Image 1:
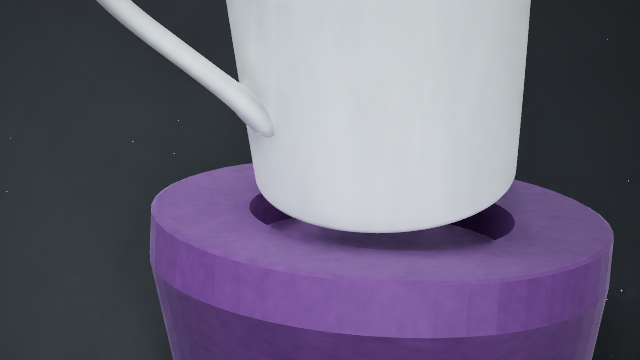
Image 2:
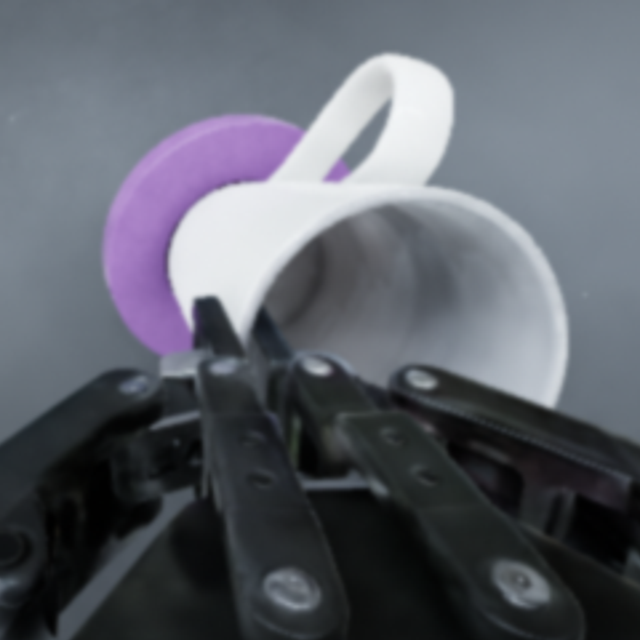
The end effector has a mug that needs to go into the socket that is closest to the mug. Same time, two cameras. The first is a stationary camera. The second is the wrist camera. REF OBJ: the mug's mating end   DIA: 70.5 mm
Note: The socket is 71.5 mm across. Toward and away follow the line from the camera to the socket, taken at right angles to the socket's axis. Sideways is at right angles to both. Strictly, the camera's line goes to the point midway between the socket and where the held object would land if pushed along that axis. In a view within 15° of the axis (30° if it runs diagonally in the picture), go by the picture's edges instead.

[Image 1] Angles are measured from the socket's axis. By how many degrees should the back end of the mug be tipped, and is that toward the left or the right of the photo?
5.1°, toward the right.

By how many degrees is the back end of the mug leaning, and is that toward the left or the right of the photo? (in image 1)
5.1°, toward the left.

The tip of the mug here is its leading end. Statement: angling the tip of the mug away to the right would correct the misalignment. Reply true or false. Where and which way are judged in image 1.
false

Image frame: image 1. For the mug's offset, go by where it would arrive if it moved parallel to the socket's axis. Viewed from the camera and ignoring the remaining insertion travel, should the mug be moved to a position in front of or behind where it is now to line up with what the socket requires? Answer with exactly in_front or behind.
behind

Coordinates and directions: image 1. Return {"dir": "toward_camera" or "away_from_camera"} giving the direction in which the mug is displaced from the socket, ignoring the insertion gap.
{"dir": "toward_camera"}

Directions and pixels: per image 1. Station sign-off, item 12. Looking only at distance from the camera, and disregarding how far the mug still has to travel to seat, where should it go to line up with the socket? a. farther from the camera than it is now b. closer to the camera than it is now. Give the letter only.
a

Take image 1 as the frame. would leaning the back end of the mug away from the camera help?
yes

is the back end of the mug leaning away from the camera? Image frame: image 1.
no
